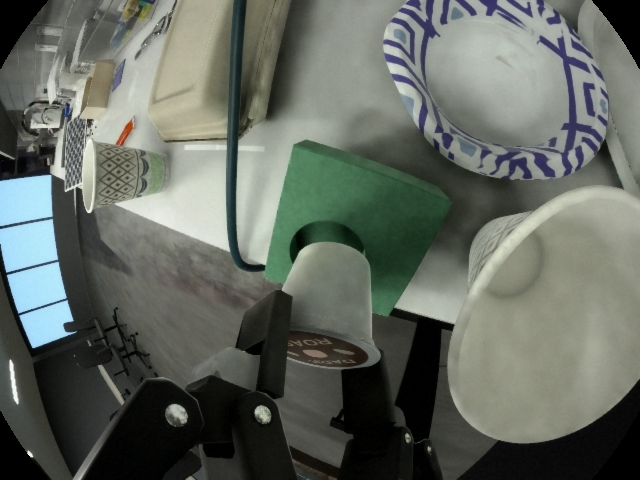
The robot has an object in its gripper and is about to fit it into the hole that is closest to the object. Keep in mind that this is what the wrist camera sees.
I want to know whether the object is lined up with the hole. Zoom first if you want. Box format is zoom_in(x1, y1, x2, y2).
zoom_in(200, 170, 420, 390)
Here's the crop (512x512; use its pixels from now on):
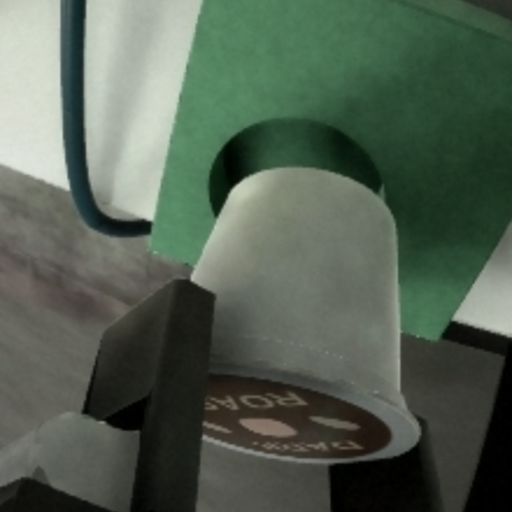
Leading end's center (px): [309, 225]
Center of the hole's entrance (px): [294, 199]
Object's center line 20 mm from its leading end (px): [293, 306]
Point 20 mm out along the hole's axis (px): [282, 248]
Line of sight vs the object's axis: 53 degrees
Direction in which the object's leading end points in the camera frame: [0.18, -0.71, 0.68]
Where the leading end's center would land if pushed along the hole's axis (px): [316, 189]
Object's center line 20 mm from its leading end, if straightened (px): [297, 285]

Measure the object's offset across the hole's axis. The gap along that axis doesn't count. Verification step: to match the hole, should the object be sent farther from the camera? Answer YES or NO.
YES

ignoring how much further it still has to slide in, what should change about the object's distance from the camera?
make it farther

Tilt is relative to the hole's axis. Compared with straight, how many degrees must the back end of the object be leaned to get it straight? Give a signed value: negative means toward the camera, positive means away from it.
-19°

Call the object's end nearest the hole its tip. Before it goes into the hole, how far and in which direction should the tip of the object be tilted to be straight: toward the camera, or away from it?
19° away from the camera
